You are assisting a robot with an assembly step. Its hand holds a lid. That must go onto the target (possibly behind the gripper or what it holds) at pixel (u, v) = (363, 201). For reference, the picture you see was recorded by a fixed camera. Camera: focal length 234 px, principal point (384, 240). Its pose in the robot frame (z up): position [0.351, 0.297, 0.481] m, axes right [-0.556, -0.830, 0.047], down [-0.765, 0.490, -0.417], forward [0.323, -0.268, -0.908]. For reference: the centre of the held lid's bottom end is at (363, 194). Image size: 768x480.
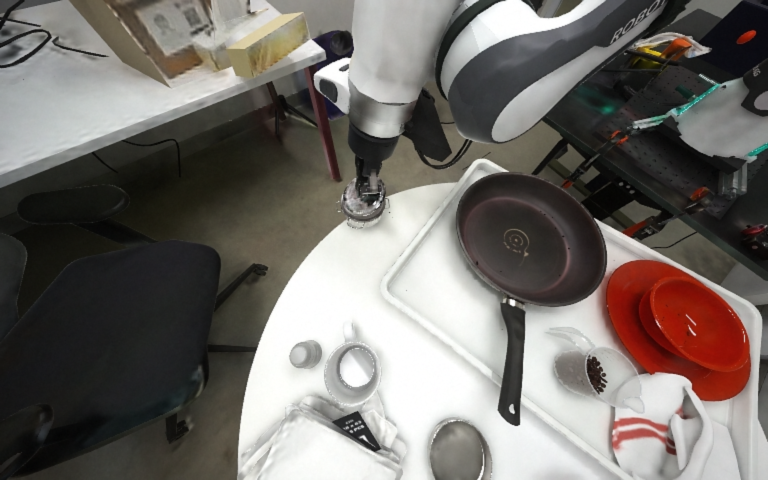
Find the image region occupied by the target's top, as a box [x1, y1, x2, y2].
[340, 182, 385, 221]

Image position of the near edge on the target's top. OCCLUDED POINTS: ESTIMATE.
(364, 221)

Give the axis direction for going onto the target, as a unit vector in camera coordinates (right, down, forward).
[-0.05, 0.42, 0.91]

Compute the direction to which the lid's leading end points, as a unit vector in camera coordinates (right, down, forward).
[0.30, 0.30, 0.90]

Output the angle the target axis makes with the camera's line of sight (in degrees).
34 deg

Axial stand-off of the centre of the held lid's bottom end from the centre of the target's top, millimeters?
Hard to tell from this far: about 0 to 49 mm. A closer look would settle it.

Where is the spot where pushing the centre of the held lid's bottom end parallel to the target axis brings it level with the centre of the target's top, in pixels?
(364, 202)

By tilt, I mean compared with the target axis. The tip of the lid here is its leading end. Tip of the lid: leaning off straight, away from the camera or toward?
Away

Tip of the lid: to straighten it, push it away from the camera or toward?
Toward

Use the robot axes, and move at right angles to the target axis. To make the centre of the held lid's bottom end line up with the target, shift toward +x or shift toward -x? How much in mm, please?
Can't tell exactly from this view: somewhere between 1.0 mm -x and 10.0 mm +x. A closer look or another angle would help.

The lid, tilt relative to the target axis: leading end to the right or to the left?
right

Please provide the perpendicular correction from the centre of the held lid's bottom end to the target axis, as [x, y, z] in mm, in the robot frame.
[4.4, -0.3, 0.0]

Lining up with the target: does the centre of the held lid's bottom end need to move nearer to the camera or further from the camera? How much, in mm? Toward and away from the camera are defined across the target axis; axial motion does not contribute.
Can't tell exactly from this view: somewhere between 1.0 mm further and 12.0 mm further. A closer look or another angle would help.

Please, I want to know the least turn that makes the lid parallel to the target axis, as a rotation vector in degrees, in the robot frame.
[20, -6, 0]

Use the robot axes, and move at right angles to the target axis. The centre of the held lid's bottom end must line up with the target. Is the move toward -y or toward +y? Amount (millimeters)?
Hard to tell from this view: probably between 3.0 mm -y and 7.0 mm +y. I'd look again from closer, or from another side.
